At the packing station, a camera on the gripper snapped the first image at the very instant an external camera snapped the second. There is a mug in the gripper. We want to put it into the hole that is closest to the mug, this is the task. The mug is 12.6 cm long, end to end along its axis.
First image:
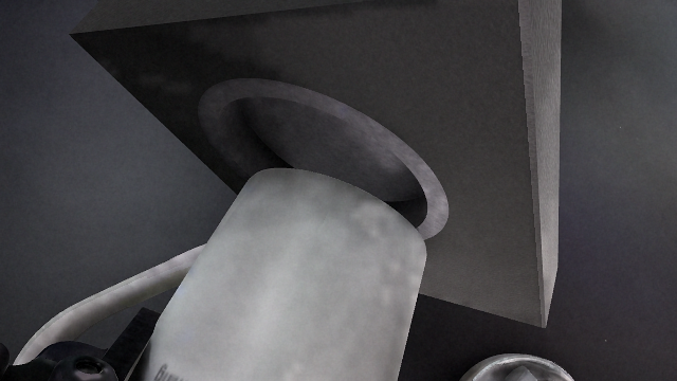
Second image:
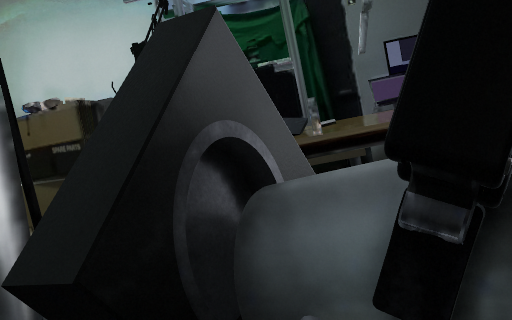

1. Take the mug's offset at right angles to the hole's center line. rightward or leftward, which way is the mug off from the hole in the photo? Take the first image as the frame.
rightward
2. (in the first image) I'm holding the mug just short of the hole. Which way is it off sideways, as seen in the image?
Right.
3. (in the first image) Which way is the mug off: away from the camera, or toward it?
away
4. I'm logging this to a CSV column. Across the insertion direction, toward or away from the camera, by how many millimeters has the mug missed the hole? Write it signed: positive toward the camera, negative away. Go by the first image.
-22.1
